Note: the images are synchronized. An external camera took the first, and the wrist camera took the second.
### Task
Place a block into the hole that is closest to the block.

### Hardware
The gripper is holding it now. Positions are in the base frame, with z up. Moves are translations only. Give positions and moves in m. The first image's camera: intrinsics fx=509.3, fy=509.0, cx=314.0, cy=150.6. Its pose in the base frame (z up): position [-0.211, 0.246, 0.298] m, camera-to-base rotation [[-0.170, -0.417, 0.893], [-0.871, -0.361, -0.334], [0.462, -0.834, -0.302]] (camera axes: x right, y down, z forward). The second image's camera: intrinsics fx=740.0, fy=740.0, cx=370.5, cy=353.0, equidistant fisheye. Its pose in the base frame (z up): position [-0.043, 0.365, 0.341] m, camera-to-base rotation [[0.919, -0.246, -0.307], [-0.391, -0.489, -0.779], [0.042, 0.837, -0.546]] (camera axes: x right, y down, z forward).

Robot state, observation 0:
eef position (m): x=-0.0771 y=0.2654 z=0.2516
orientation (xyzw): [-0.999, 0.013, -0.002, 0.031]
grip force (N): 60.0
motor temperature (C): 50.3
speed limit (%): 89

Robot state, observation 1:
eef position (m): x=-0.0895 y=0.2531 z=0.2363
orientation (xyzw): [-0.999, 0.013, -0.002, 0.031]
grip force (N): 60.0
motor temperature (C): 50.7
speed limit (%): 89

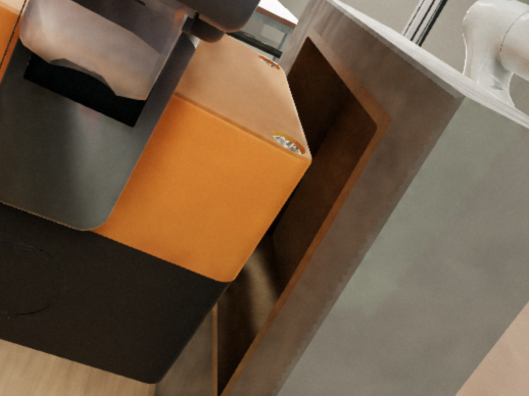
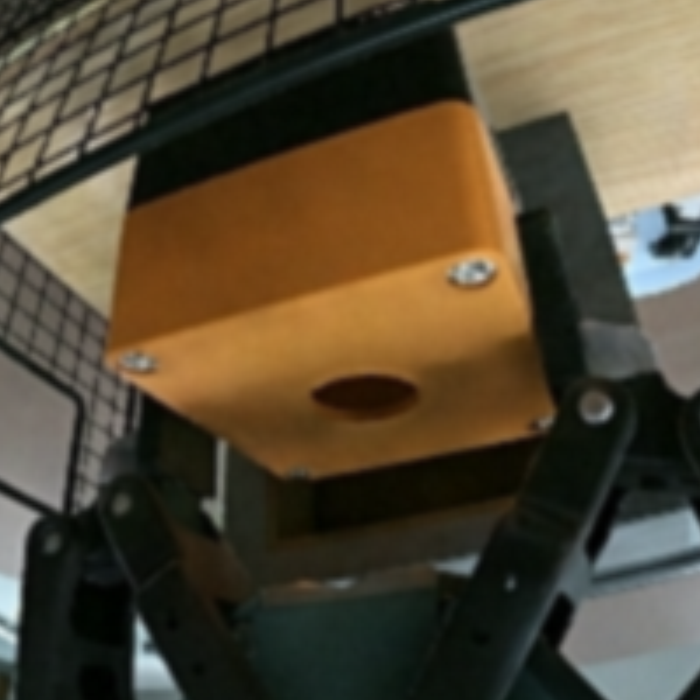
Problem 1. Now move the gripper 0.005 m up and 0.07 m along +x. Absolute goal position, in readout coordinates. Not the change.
x=-0.0195 y=0.2531 z=0.2413
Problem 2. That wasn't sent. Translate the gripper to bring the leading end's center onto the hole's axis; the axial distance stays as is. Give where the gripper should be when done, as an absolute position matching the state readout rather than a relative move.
x=-0.0935 y=0.2531 z=0.2465
